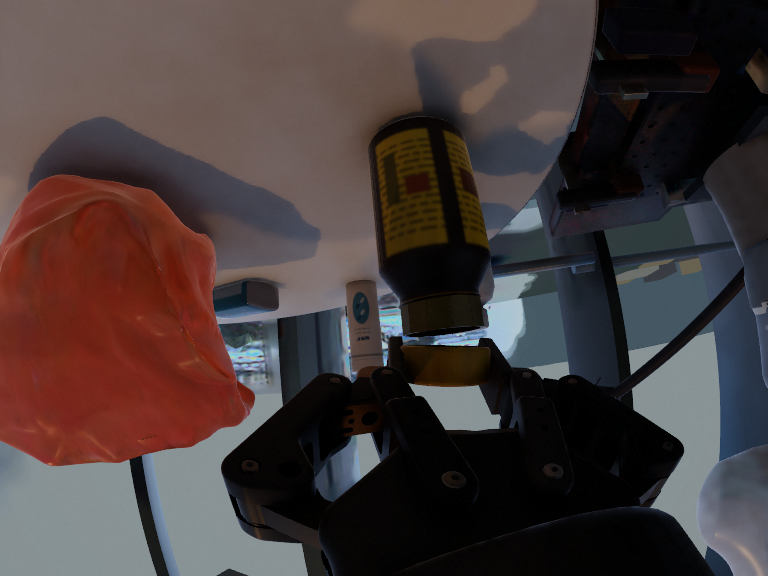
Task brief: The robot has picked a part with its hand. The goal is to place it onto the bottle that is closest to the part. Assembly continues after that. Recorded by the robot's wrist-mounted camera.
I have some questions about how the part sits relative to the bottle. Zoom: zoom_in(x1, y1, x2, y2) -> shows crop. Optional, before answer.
zoom_in(380, 280, 520, 420)
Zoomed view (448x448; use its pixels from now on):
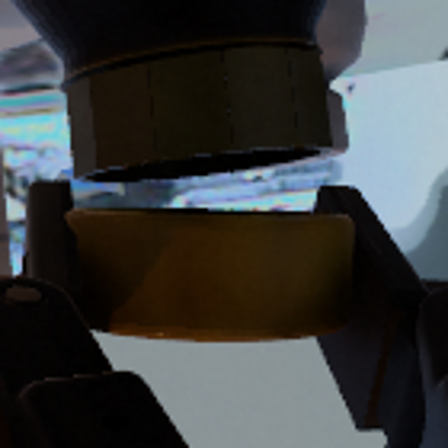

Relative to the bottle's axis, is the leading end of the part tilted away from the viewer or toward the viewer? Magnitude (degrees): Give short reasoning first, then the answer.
If it were straight, the part would be seen about 88° from end-on
It's seen about 91° from end-on
Its rear end leans 91 - 88 = 3° away from the viewer, so its leading end points toward the viewer
Final answer: Toward, 3°
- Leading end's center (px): (208, 210)
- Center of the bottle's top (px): (204, 167)
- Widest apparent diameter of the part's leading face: 292 px
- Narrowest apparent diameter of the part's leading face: 8 px
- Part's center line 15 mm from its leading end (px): (203, 314)
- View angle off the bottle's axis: 85°
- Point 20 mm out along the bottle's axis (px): (220, 312)
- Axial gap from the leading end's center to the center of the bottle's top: 5.6 mm
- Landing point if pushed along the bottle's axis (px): (203, 171)
